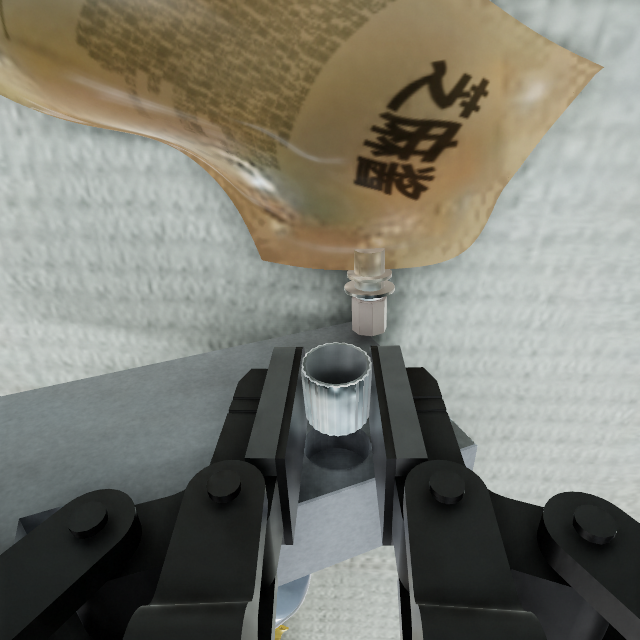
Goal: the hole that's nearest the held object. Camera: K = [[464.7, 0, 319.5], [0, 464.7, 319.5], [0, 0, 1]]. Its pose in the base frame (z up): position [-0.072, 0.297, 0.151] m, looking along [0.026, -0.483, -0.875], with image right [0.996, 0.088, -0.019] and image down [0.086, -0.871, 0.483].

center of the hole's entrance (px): [336, 444]
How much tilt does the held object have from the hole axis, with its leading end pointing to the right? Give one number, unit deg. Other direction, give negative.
1.1
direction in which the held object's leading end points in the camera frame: [0.04, 0.82, 0.57]
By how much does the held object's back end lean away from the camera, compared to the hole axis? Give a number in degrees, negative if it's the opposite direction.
-5.7
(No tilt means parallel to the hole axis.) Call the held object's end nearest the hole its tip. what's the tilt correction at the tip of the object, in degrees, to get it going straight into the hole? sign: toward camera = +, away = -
+5.7°
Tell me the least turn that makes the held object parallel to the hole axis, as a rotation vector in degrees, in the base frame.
[-6, -1, -1]
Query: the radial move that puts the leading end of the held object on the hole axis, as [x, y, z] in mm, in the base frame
[-0.1, 0.0, 0.1]
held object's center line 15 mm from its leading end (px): [336, 365]
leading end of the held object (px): [337, 413]
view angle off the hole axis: 46.1 deg
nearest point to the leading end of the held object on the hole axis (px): [336, 414]
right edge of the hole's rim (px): [370, 444]
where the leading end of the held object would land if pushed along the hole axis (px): [337, 444]
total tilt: 5.8 deg
